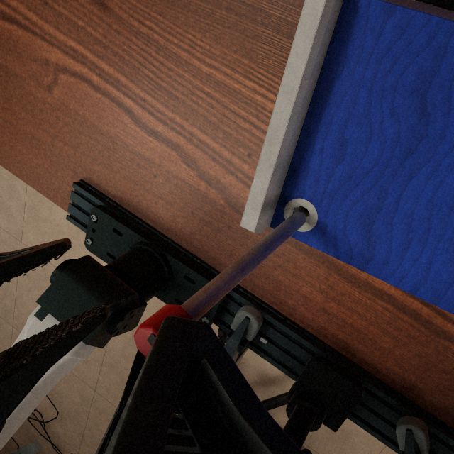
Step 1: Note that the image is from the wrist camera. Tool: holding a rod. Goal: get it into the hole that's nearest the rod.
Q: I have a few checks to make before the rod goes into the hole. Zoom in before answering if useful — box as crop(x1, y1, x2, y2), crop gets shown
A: crop(250, 160, 350, 260)
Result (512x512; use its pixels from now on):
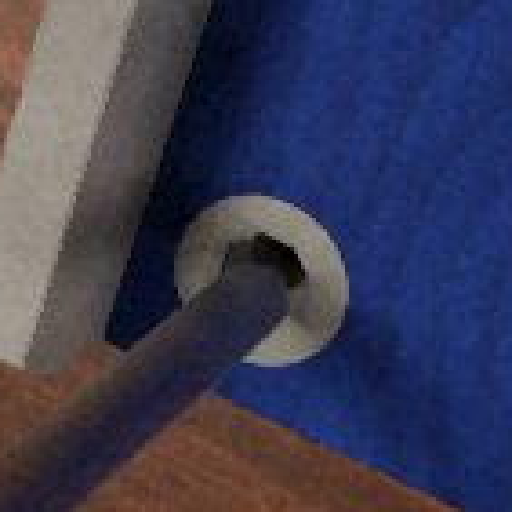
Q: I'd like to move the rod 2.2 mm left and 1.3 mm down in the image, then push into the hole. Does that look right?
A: Yes. It's already straight, so go ahead.
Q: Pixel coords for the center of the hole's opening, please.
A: (259, 281)
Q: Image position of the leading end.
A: (271, 282)
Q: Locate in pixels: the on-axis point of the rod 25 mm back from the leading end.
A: (168, 371)
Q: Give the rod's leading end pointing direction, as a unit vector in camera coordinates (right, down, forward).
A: [0.50, -0.34, 0.80]
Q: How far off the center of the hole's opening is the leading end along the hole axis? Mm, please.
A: 2.8 mm
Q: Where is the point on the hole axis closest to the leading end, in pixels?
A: (249, 290)
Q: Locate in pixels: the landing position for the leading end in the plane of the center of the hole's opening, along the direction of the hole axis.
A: (281, 272)
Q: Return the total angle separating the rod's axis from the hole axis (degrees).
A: 2
